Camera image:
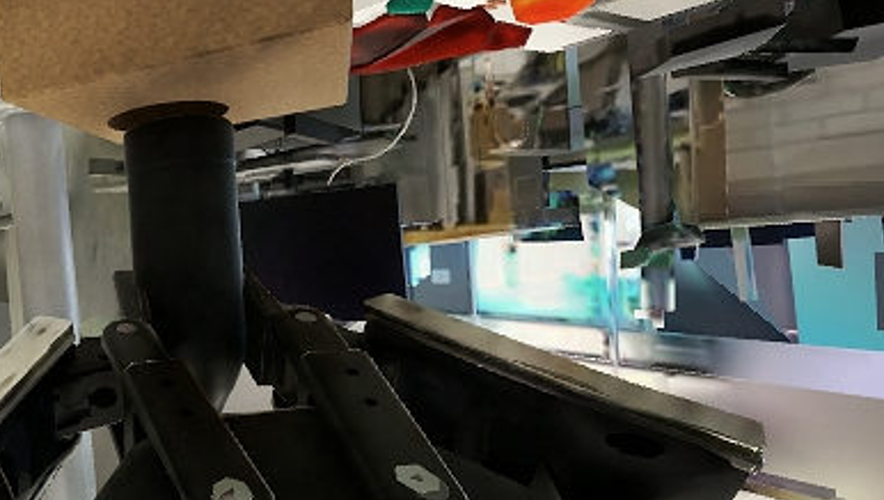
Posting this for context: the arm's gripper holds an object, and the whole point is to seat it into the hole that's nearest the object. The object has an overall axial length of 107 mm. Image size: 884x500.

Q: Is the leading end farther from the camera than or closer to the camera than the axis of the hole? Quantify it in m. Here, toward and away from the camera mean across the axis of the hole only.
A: Hard to tell from this view: probably between 0.005 m closer and 0.008 m farther. A closer look or another angle would help.
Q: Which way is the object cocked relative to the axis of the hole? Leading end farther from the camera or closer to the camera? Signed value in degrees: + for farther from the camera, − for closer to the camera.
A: +1
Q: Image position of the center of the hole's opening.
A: (167, 117)
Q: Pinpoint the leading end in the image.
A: (177, 127)
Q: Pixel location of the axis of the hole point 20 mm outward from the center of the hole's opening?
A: (173, 188)
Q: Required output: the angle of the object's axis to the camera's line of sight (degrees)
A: 77°
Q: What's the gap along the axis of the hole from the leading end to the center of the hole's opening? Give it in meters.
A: 0.002 m
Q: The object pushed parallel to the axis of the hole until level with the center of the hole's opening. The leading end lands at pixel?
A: (176, 119)
